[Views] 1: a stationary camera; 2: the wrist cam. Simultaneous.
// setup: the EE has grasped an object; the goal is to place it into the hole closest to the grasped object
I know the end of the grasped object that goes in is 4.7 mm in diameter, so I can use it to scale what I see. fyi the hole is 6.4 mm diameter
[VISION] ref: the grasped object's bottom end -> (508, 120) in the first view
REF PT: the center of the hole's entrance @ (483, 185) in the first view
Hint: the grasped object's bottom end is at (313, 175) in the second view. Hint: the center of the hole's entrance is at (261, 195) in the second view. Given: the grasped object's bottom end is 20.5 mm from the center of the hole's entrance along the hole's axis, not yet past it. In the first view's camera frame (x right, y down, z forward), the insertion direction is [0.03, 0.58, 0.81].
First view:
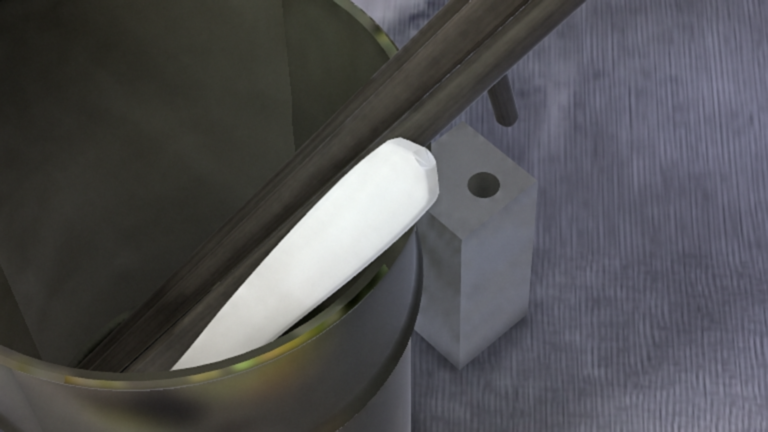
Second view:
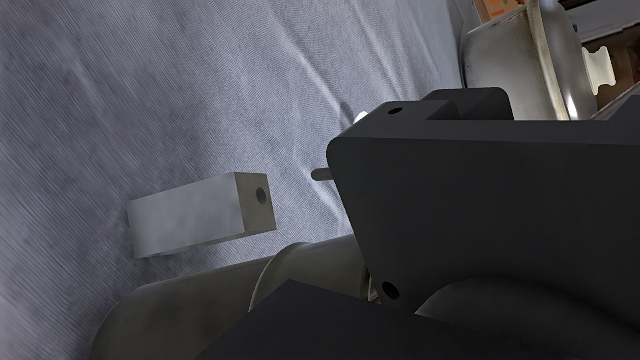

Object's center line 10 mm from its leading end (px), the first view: (498, 87)
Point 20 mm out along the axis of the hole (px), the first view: (485, 121)
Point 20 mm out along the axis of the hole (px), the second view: (309, 183)
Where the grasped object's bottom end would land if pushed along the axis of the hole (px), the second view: (264, 188)
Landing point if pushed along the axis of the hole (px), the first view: (504, 186)

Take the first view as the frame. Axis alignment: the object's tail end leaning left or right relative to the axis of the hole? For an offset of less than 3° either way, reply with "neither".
Left

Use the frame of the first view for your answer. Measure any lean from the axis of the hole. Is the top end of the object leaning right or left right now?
Left

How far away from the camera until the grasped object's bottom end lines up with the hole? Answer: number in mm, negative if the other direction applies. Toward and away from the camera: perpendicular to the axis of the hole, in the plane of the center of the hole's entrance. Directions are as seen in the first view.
0.0

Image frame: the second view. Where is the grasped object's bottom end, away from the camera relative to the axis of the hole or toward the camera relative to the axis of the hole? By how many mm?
Away, 3.4 mm

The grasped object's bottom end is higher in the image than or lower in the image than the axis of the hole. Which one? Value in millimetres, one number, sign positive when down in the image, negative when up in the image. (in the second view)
-2.4

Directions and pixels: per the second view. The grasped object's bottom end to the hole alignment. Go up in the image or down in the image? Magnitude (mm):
Down, 2.4 mm
